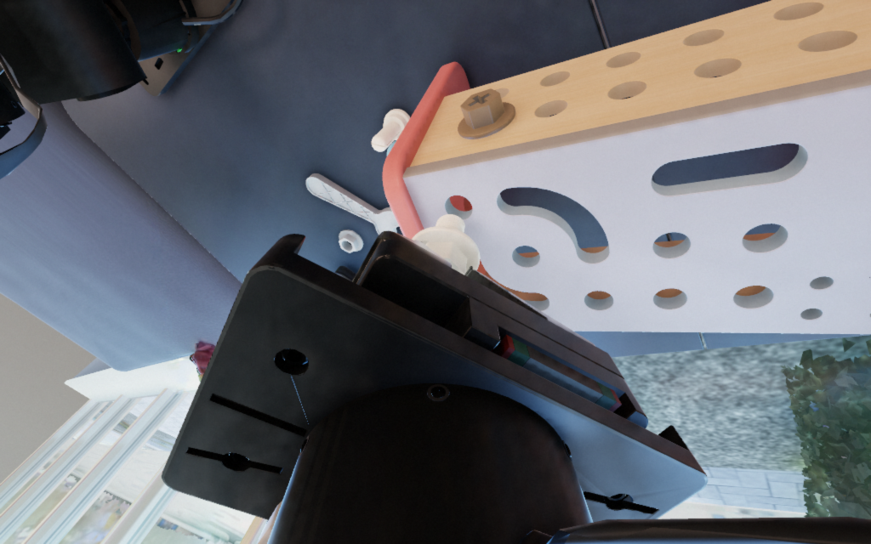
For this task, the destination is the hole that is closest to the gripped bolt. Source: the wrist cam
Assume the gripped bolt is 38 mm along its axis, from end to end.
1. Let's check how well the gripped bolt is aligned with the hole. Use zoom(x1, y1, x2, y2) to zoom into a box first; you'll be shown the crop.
zoom(360, 170, 480, 290)
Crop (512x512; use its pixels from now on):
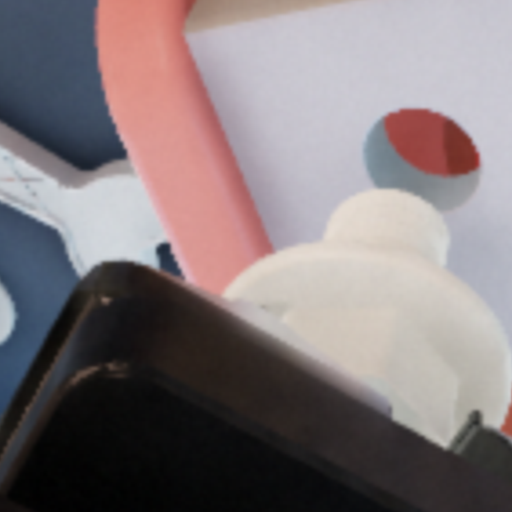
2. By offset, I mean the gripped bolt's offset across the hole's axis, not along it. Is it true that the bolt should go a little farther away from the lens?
Yes
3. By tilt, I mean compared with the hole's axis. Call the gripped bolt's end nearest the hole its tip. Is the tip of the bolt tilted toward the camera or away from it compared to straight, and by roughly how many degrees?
Away from the camera, 3°
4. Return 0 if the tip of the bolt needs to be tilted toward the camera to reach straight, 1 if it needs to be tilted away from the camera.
0
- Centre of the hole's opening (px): [421, 162]
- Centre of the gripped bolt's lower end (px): [393, 228]
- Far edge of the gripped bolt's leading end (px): [374, 268]
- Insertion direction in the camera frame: [0.30, -0.65, 0.69]
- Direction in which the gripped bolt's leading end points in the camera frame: [0.16, -0.67, 0.72]
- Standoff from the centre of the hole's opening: 18 mm
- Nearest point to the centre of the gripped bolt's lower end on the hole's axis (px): [381, 244]
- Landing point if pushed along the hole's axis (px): [433, 146]
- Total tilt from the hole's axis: 8°
